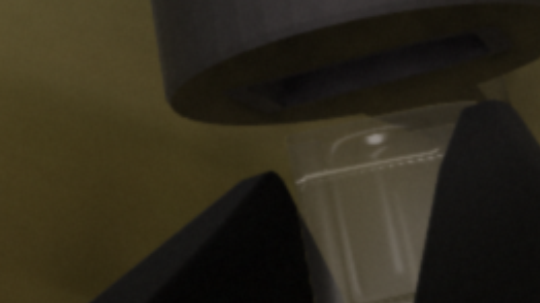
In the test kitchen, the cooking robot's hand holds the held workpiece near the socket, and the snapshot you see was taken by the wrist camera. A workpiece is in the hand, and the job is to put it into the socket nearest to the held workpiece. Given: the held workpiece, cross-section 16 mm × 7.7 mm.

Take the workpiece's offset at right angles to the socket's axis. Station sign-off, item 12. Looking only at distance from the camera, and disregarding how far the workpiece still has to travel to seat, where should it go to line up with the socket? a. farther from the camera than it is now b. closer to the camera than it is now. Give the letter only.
b

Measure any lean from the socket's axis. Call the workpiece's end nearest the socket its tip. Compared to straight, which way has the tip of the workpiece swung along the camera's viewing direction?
Away from the camera

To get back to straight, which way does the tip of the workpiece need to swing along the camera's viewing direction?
Toward the camera

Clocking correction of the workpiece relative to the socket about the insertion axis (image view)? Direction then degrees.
CCW 14 deg

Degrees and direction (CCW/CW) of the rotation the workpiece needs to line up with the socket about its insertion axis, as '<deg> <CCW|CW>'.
14 CCW
